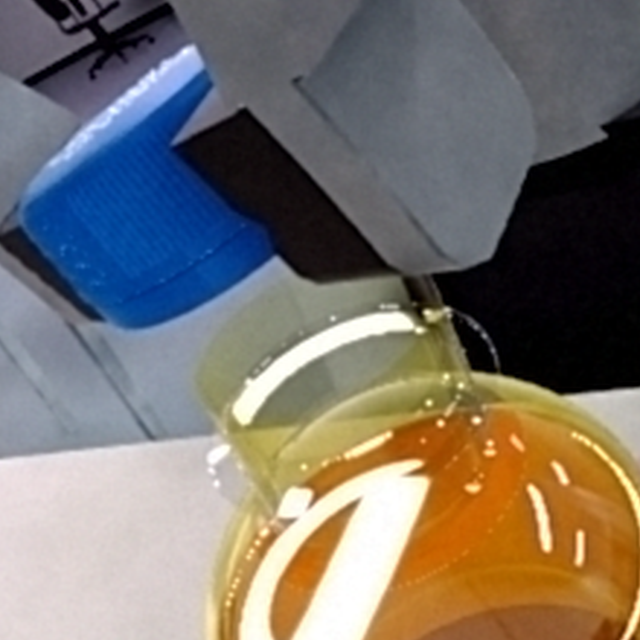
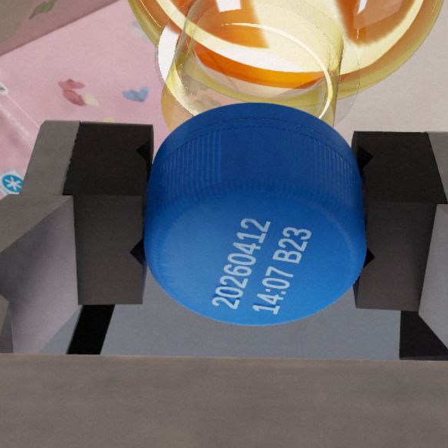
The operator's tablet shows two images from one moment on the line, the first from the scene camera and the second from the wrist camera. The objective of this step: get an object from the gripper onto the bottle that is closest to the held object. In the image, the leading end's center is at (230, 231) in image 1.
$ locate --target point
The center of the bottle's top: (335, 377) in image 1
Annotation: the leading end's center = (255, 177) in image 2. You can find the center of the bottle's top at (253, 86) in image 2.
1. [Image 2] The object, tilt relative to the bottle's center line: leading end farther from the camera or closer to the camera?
farther
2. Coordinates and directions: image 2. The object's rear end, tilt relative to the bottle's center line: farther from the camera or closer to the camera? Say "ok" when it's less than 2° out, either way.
closer
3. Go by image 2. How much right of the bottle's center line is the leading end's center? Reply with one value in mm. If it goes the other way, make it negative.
3.0
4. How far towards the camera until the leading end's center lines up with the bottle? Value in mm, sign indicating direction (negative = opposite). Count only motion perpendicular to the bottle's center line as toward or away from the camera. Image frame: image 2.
-0.6
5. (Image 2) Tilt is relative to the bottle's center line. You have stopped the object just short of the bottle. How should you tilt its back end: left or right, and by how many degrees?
Left, 8°
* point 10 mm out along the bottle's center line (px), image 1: (292, 295)
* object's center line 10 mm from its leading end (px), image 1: (160, 146)
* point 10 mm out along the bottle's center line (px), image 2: (242, 135)
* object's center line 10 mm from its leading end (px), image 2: (255, 235)
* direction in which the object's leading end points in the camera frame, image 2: [-0.01, -0.56, 0.83]
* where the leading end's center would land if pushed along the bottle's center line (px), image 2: (272, 87)
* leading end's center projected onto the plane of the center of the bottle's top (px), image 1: (312, 376)
